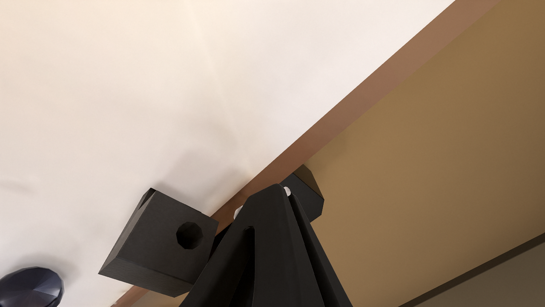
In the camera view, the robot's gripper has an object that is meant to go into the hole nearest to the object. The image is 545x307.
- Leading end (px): (237, 218)
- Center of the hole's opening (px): (190, 235)
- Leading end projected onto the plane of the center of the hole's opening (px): (212, 234)
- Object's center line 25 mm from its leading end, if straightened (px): (283, 189)
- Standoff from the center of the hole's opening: 18.1 mm
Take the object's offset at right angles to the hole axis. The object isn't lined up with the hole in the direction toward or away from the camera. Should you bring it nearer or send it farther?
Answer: Nearer
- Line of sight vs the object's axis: 40.1°
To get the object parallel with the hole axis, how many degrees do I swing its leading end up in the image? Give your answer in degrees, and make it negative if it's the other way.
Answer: -1.2
